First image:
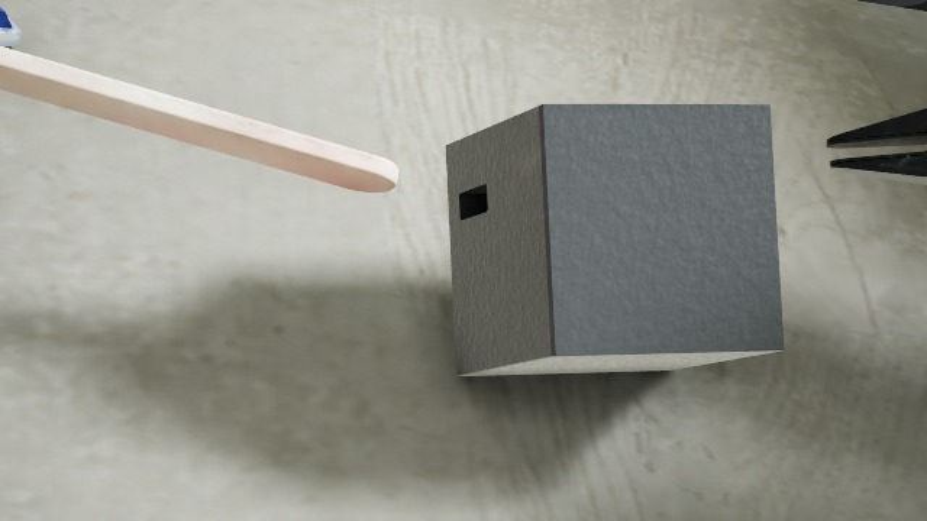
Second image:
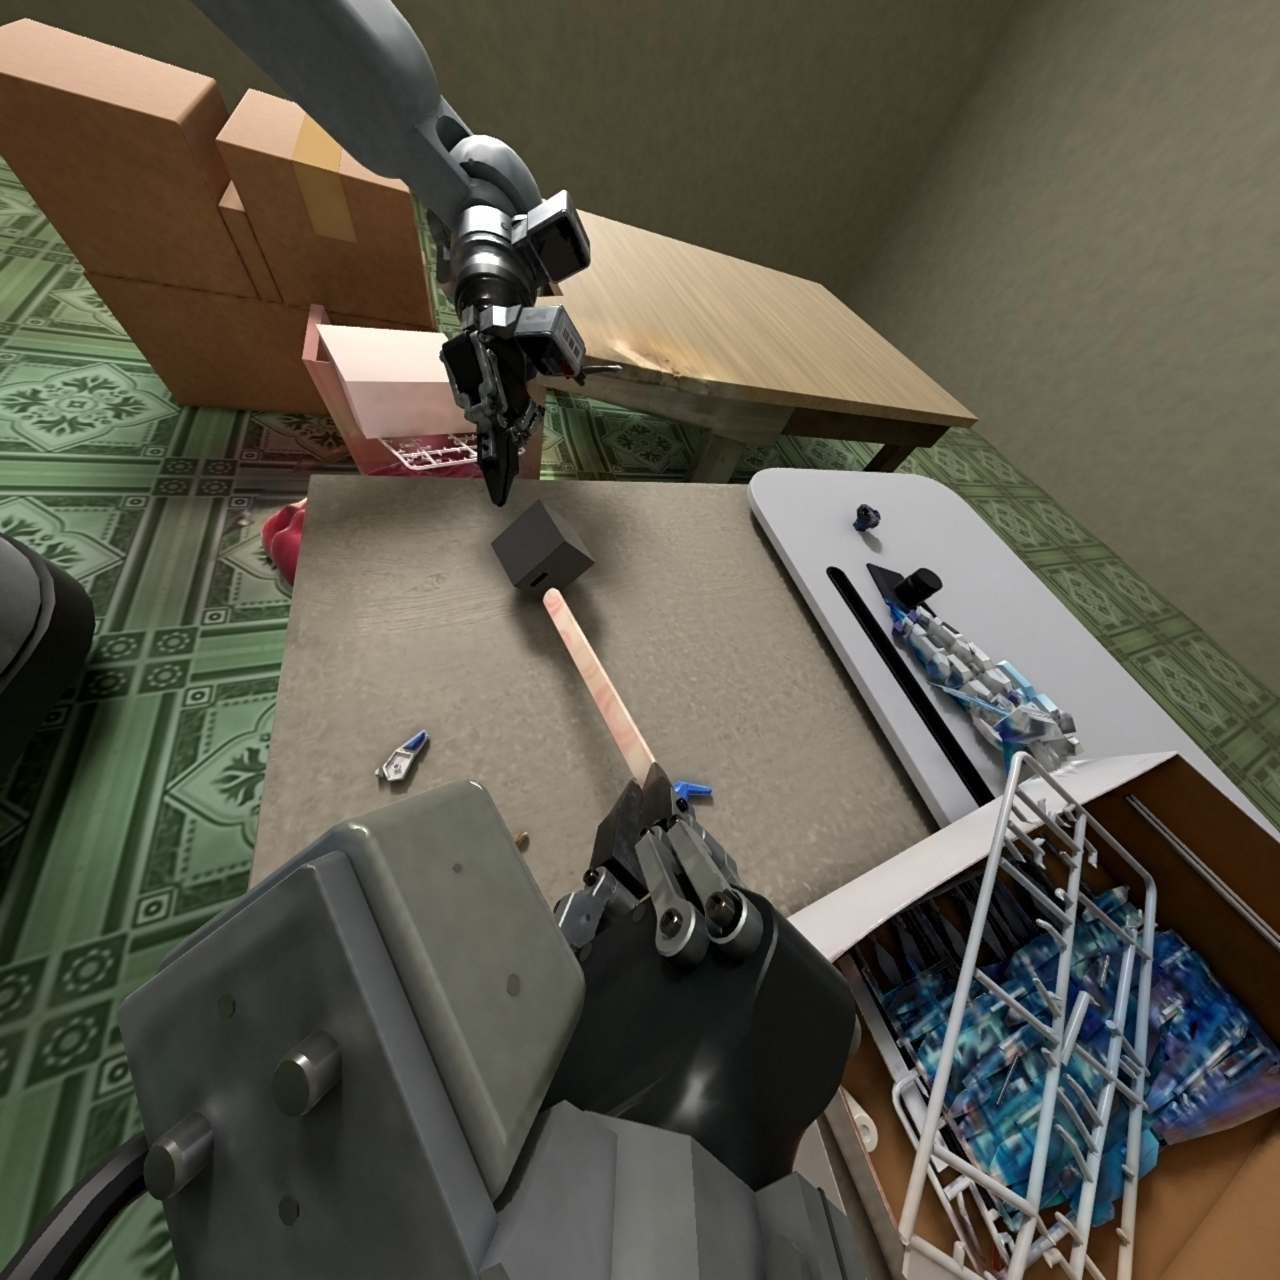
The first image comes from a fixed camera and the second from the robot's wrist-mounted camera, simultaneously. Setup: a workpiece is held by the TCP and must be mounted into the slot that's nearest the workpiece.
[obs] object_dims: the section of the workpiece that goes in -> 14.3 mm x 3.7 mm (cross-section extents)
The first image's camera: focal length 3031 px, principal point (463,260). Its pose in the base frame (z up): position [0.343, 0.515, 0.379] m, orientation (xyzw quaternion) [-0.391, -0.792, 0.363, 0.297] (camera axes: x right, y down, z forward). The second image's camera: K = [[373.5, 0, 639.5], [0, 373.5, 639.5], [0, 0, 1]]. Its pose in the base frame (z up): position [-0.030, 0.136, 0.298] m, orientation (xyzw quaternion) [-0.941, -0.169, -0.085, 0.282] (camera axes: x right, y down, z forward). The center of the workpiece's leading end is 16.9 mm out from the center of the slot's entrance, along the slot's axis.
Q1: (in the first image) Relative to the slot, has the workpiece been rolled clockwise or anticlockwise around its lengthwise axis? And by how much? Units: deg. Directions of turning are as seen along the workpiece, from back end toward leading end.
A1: 5° anticlockwise
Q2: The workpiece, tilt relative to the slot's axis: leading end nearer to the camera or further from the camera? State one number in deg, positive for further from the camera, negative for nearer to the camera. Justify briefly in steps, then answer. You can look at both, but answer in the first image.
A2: If it were straight, the workpiece would be seen about 72° from end-on
It's seen about 70° from end-on
Its back end leans 72 - 70 = 2° nearer to the camera, so its leading end points further from the camera
=> 2
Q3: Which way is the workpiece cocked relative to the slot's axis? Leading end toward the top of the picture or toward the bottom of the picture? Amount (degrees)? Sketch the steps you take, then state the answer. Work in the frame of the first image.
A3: Leading end at (393,181)
50 mm back along its center line: (147,110)
If it were straight, that would be at (134,183)
The difference has a component of 72.0 px toward the top of the picture
At about 5.46 px/mm, that's 72.0 / 5.46 = 13.2 mm
Its back end leans asin(13.2 / 50) = 15° that way, so its leading end points toward the bottom of the picture
=> 15° down
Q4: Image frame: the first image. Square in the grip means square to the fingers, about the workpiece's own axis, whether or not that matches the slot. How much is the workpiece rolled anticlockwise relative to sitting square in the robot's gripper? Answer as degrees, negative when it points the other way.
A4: 6
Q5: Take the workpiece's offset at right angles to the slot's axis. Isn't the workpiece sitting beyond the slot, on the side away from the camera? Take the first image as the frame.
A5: No
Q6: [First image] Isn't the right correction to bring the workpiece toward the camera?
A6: No
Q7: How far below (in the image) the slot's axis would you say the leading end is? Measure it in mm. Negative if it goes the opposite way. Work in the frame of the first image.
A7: -4.1
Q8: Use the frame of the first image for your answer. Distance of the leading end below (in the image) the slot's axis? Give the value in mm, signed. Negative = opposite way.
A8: -4.1
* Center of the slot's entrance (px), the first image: (473,202)
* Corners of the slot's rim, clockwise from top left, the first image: (458,193), (486,183), (487,211), (460,221)
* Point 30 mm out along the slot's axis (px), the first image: (323,203)
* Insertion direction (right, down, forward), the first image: [0.94, -0.01, 0.33]
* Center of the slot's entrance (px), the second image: (538,579)
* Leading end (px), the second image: (548,592)
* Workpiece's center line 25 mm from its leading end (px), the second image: (560,613)
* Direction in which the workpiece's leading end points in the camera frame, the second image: [-0.47, -0.68, 0.57]
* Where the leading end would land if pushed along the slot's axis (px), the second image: (539,575)
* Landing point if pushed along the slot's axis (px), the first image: (478,181)
